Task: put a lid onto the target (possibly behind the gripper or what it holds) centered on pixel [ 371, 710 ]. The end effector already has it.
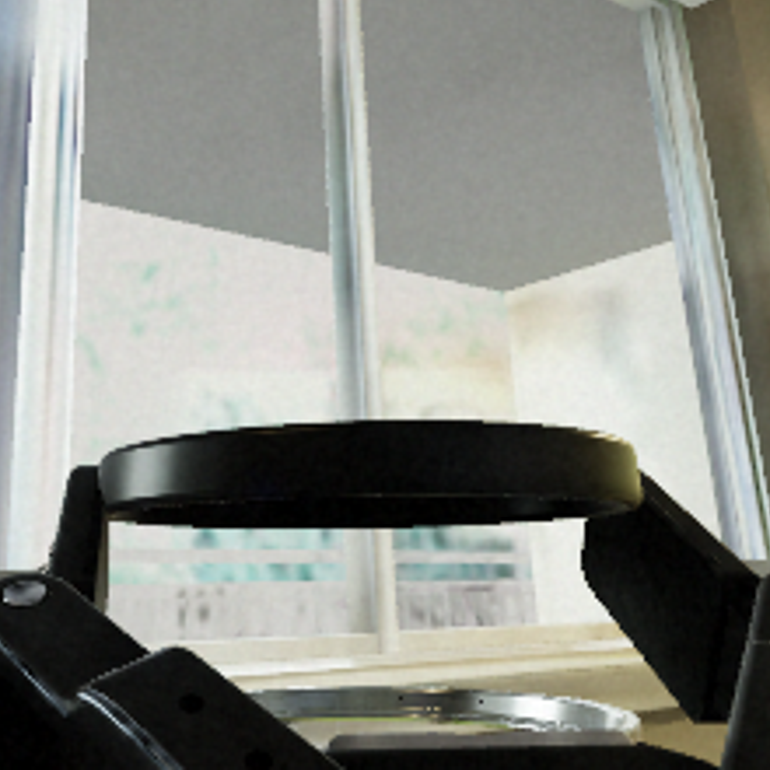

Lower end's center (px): (361, 516)
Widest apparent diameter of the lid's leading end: 546 px
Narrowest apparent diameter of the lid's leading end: 34 px
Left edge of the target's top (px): (125, 709)
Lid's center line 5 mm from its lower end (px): (359, 484)
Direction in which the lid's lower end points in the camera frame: [0.01, 0.95, -0.31]
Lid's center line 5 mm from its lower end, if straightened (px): (359, 484)
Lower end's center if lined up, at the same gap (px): (361, 518)
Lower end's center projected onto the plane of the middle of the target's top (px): (371, 715)

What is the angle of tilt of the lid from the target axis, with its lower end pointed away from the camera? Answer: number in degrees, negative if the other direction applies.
0

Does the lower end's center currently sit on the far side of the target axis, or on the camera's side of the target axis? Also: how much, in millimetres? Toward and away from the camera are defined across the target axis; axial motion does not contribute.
Unclear from this view: probably between 16.0 mm to the camera's side and 3.0 mm to the far side. A closer look or another angle would help.
